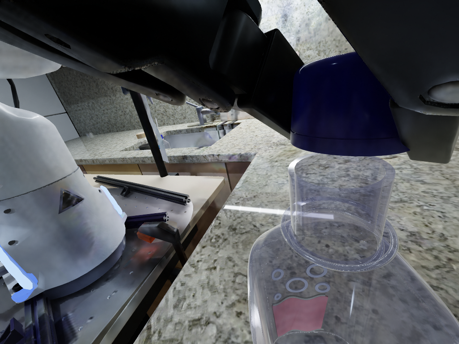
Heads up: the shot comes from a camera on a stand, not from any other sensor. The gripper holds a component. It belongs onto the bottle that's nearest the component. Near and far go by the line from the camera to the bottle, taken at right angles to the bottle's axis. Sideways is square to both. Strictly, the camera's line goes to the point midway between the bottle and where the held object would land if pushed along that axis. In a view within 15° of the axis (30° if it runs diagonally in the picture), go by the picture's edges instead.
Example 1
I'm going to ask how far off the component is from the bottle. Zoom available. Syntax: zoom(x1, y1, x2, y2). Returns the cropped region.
zoom(230, 20, 450, 240)
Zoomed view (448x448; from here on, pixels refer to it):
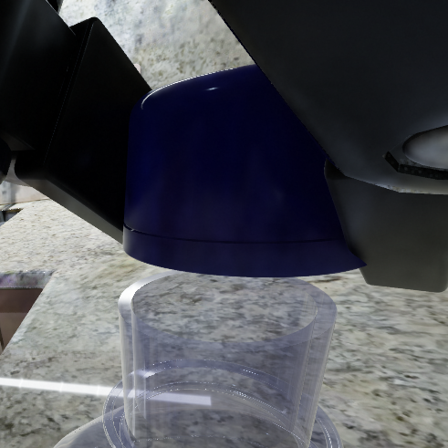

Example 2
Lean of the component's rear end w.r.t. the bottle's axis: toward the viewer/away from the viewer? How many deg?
7 degrees away

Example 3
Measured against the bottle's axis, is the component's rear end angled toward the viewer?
no

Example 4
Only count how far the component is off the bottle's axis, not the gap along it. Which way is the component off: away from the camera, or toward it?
away

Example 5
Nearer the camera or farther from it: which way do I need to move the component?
Nearer the camera.
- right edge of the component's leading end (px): (373,251)

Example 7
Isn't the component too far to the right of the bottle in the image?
Yes
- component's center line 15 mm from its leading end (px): (247,138)

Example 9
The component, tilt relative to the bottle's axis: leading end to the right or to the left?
left

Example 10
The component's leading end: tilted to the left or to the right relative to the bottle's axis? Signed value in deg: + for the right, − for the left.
-3
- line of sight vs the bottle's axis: 64 degrees
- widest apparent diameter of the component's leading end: 254 px
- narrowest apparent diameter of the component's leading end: 49 px
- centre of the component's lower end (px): (232,247)
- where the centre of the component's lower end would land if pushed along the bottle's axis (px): (230,272)
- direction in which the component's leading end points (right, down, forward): [0.08, 0.93, 0.36]
